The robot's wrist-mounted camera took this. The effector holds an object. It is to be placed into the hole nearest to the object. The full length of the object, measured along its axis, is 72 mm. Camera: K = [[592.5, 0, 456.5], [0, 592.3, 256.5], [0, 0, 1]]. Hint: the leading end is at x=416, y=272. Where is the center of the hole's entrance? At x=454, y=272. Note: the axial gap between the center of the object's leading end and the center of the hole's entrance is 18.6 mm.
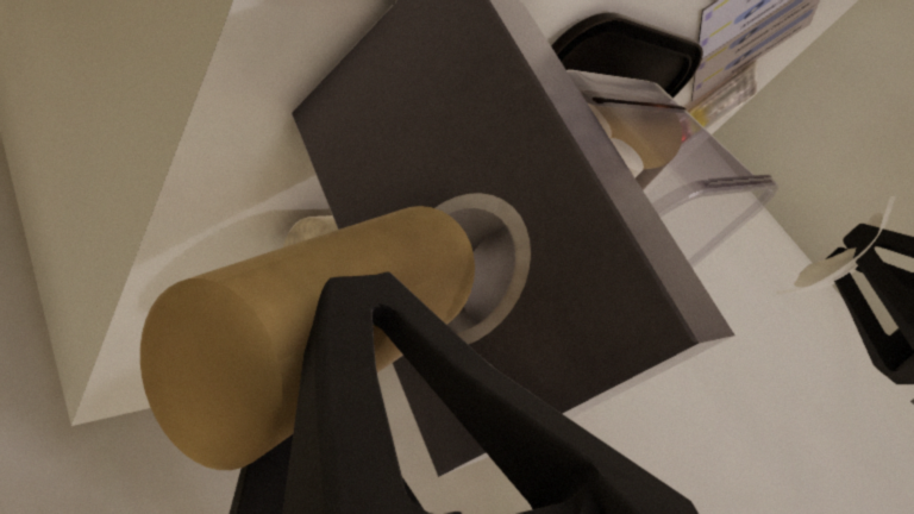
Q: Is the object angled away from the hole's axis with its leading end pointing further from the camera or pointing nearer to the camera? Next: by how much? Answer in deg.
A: Further, 5 degrees
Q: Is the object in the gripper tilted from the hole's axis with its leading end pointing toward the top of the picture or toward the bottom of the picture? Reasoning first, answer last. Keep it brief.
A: Leading end at x=416, y=272
50 mm back along its center line: x=287, y=336
If it were straight, that would be at x=270, y=260
The difference has a component of 74.9 px toward the bottom of the picture
At about 4.75 px/mm, that's 74.9 / 4.75 = 15.8 mm
Its rear end leans asin(15.8 / 50) = 18° that way, so its leading end points toward the top of the picture
=> Up
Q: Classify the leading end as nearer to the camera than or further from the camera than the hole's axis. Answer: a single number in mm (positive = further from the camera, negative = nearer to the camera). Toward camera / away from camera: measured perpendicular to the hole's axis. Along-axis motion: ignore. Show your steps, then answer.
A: Leading end at x=416, y=272, hole at x=454, y=272
Gap along the axis ≈ 18.6 mm
Pushed straight in, it lands at x=453, y=275
Its miss has a component of 1.2 px further from the camera
Scale that way ≈ 2.69 px/mm
Offset = 1.2 / 2.69 = 0.4 mm
=> 0.4
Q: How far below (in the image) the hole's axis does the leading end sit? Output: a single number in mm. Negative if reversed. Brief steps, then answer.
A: Leading end at x=416, y=272, hole at x=454, y=272
Gap along the axis ≈ 18.6 mm
Pushed straight in, it lands at x=453, y=275
Its miss has a component of 3.4 px toward the bottom of the picture
Scale that way ≈ 3.26 px/mm
Offset = 3.4 / 3.26 = 1.0 mm
=> 1.0
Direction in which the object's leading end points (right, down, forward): [0.48, -0.25, 0.84]
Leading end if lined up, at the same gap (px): x=417, y=268
